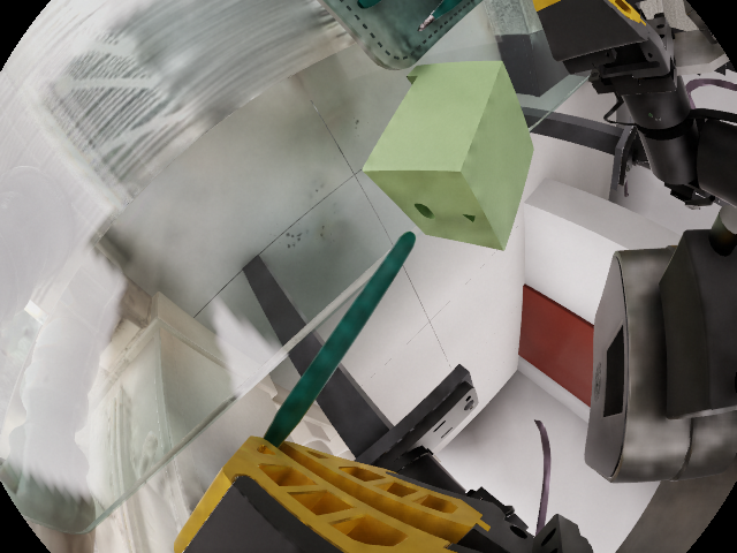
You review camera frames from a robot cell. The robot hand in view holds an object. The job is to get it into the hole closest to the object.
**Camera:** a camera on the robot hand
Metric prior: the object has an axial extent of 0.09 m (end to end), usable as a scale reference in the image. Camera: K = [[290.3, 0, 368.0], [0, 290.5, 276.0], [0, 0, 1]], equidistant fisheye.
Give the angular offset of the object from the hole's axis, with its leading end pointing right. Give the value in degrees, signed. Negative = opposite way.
8
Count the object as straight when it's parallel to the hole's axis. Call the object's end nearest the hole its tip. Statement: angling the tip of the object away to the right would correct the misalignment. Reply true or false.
false
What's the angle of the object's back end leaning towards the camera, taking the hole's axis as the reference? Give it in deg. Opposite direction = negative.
0
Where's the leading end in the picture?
x=412, y=233
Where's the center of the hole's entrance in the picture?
x=424, y=211
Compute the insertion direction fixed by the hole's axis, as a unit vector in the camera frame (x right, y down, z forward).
[0.43, -0.89, 0.11]
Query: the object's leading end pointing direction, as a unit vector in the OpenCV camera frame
[0.55, -0.83, 0.09]
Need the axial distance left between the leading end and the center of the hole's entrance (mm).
7
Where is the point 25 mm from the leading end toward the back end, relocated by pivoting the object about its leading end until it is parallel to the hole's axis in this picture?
x=373, y=316
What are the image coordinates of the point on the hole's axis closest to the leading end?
x=415, y=232
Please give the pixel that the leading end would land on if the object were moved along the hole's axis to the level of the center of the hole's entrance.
x=422, y=212
